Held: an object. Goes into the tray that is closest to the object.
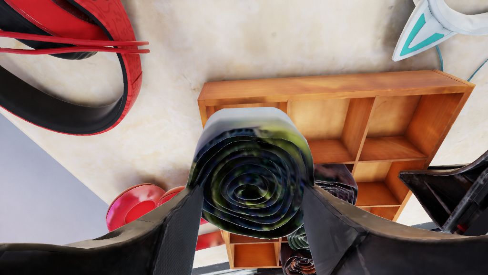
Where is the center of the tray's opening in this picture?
(248, 138)

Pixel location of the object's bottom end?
(249, 149)

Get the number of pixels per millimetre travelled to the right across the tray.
0.9

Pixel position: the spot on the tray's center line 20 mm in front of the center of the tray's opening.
(248, 149)

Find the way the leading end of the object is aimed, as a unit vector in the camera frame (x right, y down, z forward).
[0.02, -0.39, 0.92]

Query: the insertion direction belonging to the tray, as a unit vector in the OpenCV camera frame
[-0.01, -0.57, 0.82]

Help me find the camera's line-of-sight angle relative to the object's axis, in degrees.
26°

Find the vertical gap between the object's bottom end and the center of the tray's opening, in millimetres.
37 mm

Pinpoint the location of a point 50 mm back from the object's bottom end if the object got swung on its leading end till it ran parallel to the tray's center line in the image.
(250, 192)

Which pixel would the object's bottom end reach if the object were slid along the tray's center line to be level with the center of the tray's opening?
(248, 127)

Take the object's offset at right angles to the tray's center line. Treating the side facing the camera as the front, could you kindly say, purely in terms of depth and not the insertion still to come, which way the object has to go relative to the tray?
Toward the back

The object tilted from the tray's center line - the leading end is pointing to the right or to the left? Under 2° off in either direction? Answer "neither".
neither

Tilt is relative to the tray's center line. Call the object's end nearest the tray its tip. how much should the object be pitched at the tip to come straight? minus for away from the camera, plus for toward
+11°

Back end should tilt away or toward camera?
away
